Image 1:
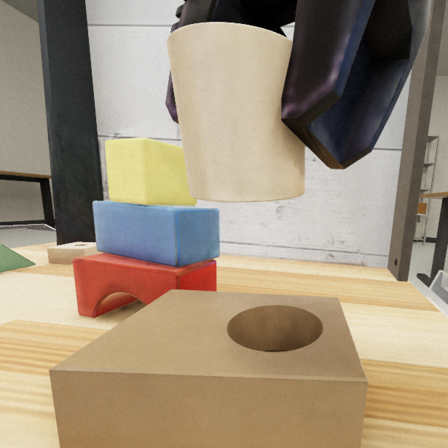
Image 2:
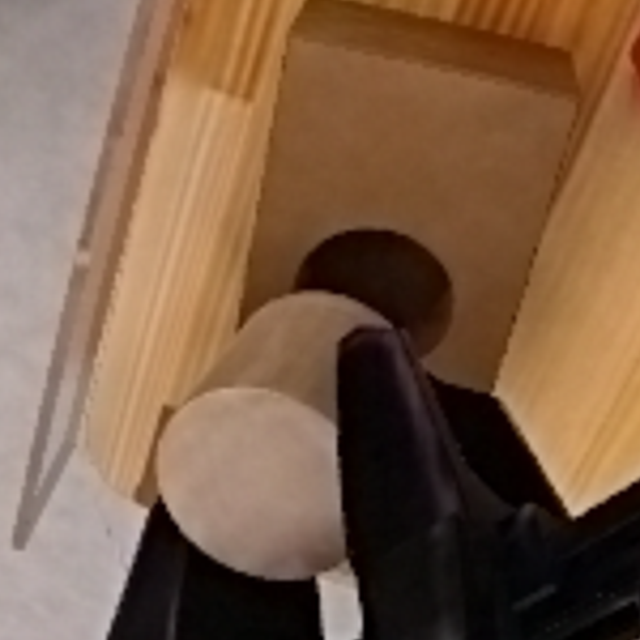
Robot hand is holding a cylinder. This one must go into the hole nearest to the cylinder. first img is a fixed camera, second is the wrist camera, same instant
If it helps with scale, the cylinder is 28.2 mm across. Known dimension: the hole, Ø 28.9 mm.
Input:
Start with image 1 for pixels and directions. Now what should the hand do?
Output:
Tilt the cylinder's rear end 4.7° to the right and 8.8° further from the camera, pivoting on its leading end. Move the cylinder 8.2 mm to the right and 4.1 mm further from the camera. Then guide it straight in.
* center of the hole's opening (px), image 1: (276, 324)
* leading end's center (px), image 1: (250, 193)
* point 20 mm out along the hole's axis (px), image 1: (278, 261)
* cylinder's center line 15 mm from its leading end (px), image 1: (245, 129)
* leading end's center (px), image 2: (325, 380)
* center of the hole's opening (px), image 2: (372, 302)
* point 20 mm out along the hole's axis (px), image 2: (362, 362)
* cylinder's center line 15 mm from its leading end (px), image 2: (295, 430)
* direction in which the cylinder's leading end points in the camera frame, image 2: [0.30, -0.40, 0.86]
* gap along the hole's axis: 38.7 mm
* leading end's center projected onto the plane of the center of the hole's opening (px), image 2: (352, 258)
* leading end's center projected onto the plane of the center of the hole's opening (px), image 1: (247, 331)
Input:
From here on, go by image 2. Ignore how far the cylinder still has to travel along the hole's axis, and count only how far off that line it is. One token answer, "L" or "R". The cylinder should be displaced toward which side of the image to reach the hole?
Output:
R
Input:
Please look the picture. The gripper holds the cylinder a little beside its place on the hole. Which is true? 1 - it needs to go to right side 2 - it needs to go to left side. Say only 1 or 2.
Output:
1
